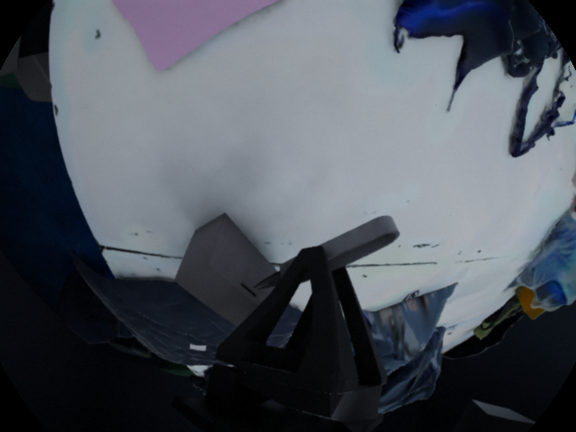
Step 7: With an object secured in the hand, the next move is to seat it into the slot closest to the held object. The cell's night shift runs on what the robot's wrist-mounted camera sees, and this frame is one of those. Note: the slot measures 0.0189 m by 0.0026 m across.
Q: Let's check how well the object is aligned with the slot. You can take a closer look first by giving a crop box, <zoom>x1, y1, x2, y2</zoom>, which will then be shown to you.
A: <zoom>210, 240, 310, 340</zoom>
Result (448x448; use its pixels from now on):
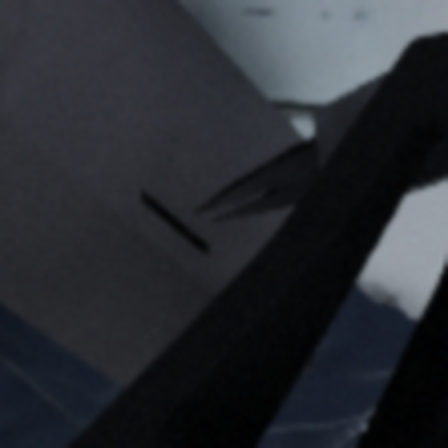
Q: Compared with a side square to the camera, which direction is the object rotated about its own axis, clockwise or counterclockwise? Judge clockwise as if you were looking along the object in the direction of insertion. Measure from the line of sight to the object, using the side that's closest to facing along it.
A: Clockwise
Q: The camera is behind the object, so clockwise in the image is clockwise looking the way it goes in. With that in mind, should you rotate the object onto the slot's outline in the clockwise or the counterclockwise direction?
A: Rotate it in the clockwise direction.
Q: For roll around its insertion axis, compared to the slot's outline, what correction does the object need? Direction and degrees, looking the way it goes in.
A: Clockwise 15°
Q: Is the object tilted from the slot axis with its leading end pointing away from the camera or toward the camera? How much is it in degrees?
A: Away, 9°
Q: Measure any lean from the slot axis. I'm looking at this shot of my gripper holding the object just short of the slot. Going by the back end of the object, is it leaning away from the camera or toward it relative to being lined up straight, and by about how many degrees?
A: Toward the camera, 9°
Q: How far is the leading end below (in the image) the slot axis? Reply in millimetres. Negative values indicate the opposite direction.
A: +0.5
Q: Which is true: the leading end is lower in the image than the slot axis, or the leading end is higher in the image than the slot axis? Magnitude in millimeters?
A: Lower, 0.5 mm
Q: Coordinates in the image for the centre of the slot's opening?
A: (176, 224)
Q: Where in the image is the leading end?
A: (200, 218)
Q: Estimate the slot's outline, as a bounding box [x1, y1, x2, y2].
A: [141, 189, 209, 256]
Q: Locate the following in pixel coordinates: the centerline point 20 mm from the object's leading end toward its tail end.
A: (295, 181)
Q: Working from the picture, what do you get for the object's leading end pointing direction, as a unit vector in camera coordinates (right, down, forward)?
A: [-0.81, 0.45, 0.38]
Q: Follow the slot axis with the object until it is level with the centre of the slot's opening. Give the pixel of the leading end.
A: (176, 227)
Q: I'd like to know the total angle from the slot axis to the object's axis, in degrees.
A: 9°
